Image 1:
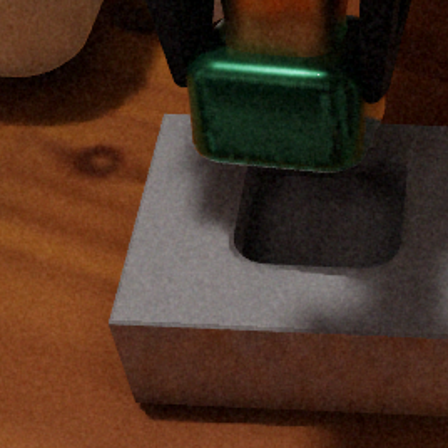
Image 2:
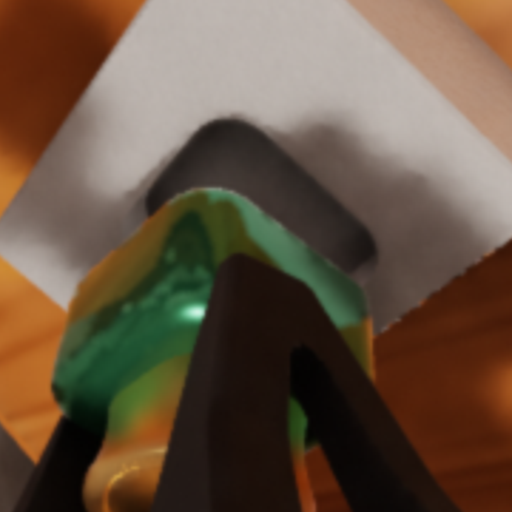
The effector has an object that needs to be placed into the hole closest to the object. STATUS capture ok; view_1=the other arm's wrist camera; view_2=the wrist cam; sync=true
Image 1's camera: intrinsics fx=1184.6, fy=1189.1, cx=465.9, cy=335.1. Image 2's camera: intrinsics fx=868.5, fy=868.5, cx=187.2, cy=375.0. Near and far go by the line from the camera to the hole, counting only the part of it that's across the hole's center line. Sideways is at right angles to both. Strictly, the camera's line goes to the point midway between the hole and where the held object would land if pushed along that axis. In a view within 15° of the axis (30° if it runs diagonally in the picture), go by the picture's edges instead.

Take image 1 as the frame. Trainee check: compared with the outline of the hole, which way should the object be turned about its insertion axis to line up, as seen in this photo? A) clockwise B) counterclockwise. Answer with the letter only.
B

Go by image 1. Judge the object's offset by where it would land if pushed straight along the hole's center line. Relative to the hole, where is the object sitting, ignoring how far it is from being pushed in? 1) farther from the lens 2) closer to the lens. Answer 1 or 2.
1

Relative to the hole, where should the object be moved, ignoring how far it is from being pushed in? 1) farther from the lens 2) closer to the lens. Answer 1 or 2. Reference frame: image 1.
2

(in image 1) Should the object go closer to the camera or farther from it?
Closer

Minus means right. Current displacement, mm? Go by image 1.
5.5 mm

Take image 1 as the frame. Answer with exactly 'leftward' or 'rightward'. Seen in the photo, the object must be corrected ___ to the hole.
rightward

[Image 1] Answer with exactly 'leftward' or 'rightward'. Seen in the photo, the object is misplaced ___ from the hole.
leftward

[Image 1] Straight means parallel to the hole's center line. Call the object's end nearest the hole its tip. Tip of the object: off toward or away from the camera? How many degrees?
Toward, 18°

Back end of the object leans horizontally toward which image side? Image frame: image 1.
Right

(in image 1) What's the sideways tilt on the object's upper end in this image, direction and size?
Right, 3°

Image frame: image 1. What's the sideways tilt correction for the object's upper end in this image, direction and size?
Left, 3°
